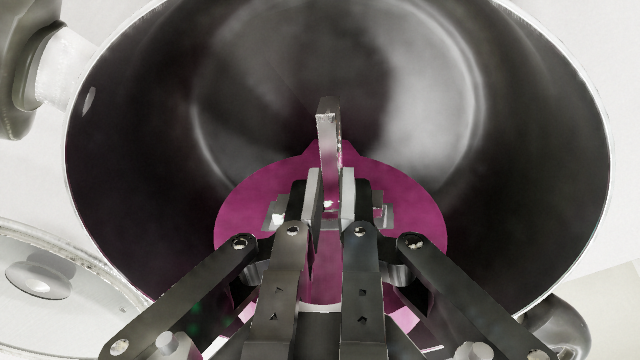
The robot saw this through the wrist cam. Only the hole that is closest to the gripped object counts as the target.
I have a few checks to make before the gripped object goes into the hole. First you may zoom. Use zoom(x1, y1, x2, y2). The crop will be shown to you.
zoom(180, 90, 380, 290)
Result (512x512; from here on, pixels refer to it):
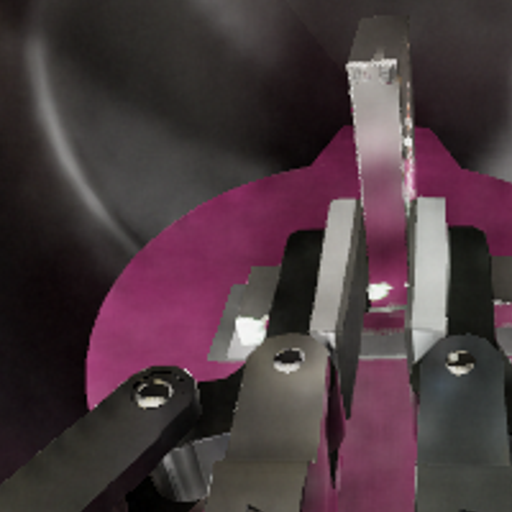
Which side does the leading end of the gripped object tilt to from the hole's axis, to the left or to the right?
Right
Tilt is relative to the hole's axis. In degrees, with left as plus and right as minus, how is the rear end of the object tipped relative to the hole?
+5°
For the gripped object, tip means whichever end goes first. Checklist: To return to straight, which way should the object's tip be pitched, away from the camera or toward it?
The tip should be pitched 6° toward the camera.
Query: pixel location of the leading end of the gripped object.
(383, 313)
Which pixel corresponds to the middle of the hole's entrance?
(383, 324)
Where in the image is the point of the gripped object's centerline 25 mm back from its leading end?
(373, 229)
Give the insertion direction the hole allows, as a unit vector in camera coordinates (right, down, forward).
[0.00, 0.77, 0.63]
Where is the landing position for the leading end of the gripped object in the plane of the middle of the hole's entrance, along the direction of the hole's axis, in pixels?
(382, 324)
